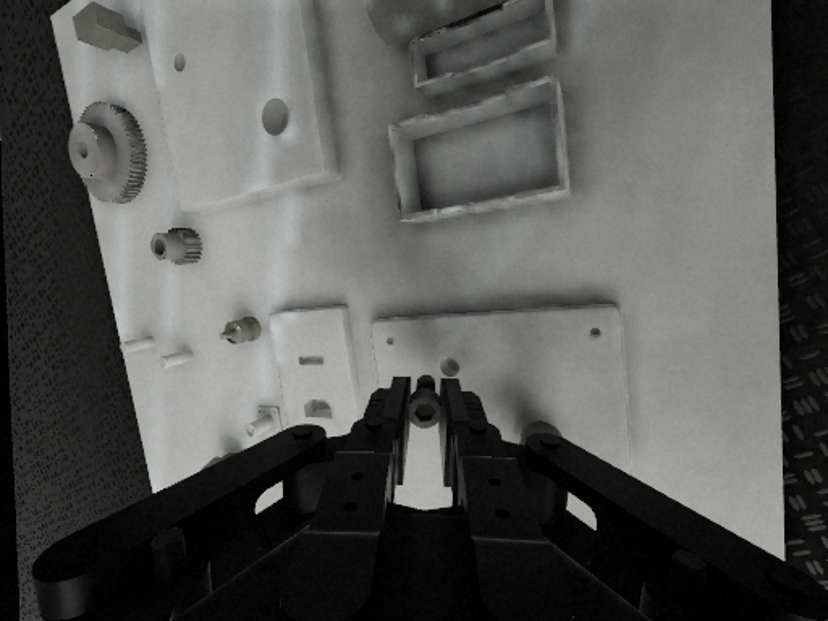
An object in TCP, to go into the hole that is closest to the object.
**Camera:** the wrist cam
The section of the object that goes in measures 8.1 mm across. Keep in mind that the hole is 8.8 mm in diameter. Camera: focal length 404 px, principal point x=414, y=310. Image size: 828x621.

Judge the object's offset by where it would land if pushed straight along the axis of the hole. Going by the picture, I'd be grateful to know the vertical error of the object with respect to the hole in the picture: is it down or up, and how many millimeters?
Down, 4 mm
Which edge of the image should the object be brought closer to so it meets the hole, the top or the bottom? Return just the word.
top
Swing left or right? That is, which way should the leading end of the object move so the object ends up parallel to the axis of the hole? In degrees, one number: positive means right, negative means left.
22
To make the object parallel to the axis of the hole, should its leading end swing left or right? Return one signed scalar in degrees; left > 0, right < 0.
-22
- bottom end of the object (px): x=426, y=383
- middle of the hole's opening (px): x=449, y=367
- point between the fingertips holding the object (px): x=424, y=409
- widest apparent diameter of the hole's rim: 20 px
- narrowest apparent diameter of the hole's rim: 17 px
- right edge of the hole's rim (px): x=458, y=368
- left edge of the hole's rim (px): x=440, y=366
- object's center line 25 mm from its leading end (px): x=424, y=408
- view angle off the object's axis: 22°
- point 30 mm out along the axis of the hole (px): x=422, y=389
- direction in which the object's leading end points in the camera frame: [0.05, -0.20, 0.98]
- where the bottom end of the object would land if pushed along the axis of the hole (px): x=437, y=374
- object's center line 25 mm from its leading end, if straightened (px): x=399, y=404
